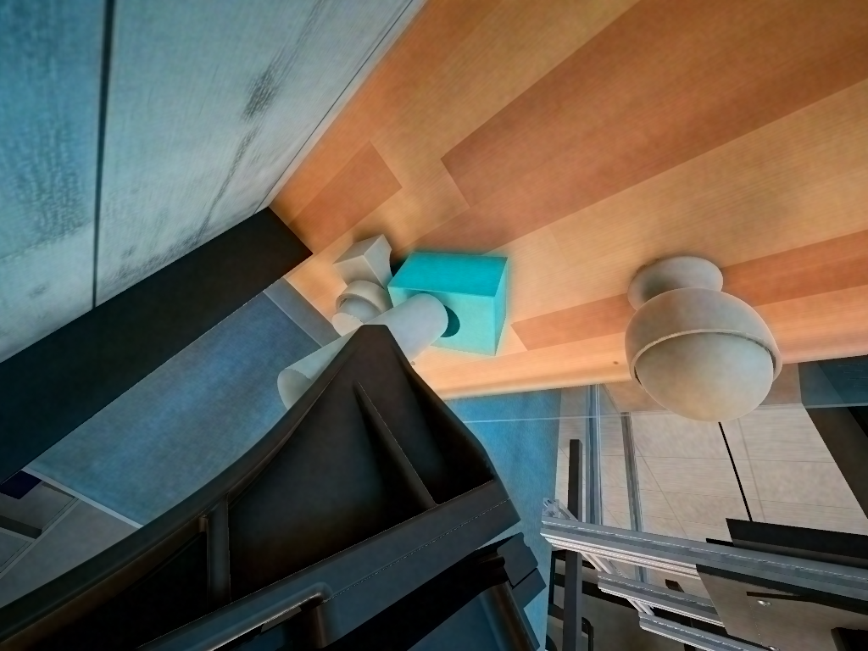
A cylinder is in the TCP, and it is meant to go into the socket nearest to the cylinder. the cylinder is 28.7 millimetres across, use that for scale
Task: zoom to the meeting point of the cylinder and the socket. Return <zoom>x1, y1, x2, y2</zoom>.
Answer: <zoom>360, 260, 480, 380</zoom>
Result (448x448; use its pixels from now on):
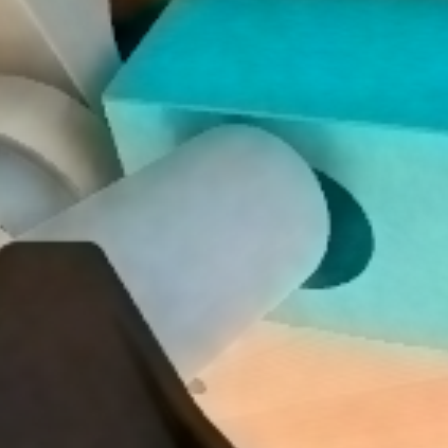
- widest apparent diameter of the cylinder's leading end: 179 px
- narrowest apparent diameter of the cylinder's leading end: 141 px
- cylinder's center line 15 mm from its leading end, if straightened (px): (215, 274)
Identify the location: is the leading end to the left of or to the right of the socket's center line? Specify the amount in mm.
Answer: left, 7 mm
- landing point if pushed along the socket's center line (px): (260, 189)
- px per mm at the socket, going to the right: 6.0
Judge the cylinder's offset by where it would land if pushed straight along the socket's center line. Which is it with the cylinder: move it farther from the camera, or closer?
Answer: Move it farther from the camera, 5 mm.
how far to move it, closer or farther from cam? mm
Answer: farther, 5 mm
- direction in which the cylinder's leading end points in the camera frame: [0.48, -0.38, 0.79]
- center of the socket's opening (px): (288, 226)
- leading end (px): (249, 209)
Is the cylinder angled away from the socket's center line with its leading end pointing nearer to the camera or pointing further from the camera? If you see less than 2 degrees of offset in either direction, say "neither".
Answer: further
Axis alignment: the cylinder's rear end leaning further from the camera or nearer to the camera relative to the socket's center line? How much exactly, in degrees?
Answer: nearer, 13.6 degrees
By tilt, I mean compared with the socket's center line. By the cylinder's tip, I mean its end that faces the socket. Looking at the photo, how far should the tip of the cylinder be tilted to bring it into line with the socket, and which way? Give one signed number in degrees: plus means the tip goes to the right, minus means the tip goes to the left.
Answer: -15.6°
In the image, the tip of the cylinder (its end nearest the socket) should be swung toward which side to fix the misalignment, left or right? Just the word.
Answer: left
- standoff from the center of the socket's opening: 5 mm
